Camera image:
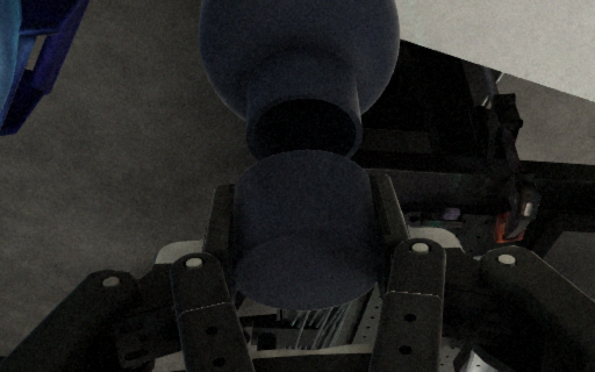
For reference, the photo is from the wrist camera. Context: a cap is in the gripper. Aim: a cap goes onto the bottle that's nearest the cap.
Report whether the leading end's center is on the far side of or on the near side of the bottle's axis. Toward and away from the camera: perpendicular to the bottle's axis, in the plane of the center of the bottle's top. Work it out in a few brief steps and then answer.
Leading end at (302, 195), bottle at (304, 137)
Gap along the axis ≈ 17.8 mm
Pushed straight on, it lands at (300, 152)
Its miss has a component of 14.7 px to the far side
Scale that way ≈ 2.19 px/mm
Offset = 14.7 / 2.19 = 6.7 mm
Final answer: far side

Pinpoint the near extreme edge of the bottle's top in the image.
(302, 93)

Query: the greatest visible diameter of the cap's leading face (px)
140 px

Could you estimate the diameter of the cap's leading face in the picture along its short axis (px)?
87 px

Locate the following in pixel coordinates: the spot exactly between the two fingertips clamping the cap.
(303, 205)

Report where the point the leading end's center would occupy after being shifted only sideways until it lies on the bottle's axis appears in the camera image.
(306, 180)

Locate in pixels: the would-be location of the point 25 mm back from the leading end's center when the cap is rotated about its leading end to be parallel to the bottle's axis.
(305, 265)

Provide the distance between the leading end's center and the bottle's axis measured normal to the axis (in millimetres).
6.9 mm
